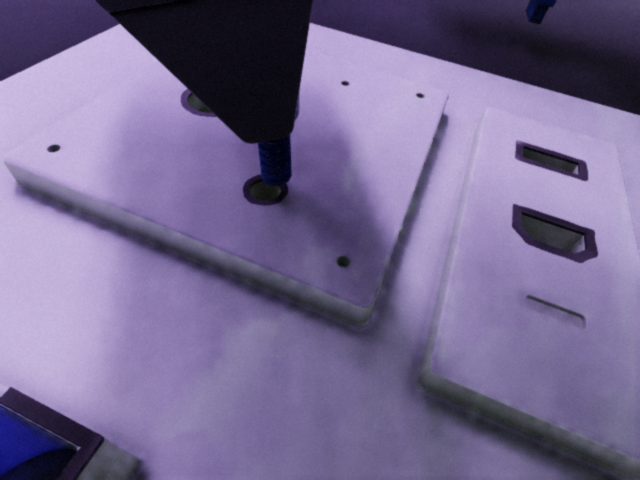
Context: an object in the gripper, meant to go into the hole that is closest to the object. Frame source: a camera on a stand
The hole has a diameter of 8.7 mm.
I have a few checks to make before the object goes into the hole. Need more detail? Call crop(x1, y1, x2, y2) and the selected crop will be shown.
crop(220, 100, 330, 210)
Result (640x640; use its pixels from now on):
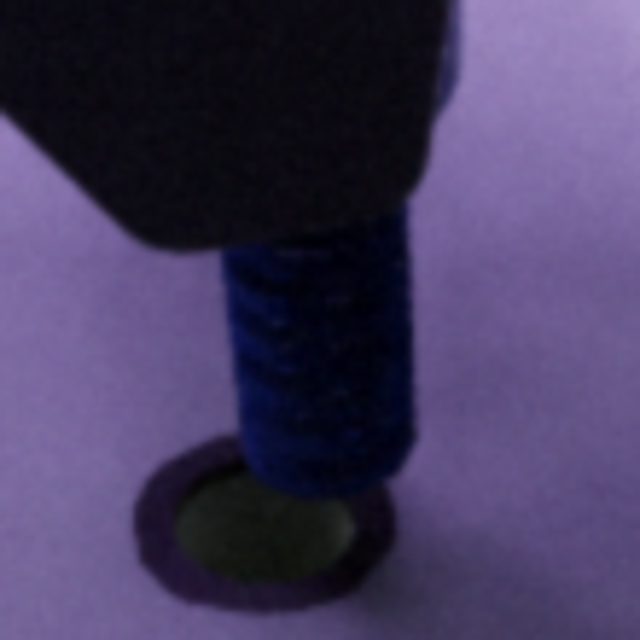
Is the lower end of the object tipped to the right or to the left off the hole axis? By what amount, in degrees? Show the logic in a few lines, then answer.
Lower end at (329, 442)
10 mm back along its center line: (317, 274)
If it were straight, that would be at (331, 271)
The difference has a component of 14.8 px to the left
At about 22.82 px/mm, that's 14.8 / 22.82 = 0.6 mm
Its top leans asin(0.6 / 10) = 3° that way, so its lower end points to the right
=> 3 deg right
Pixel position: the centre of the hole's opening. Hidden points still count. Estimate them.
(264, 519)
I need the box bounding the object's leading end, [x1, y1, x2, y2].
[241, 383, 416, 504]
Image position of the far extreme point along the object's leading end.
(328, 383)
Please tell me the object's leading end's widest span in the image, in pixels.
175
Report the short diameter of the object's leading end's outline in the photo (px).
120
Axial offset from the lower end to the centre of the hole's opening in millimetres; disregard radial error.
4.3 mm
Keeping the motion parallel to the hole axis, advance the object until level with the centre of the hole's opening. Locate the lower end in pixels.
(328, 509)
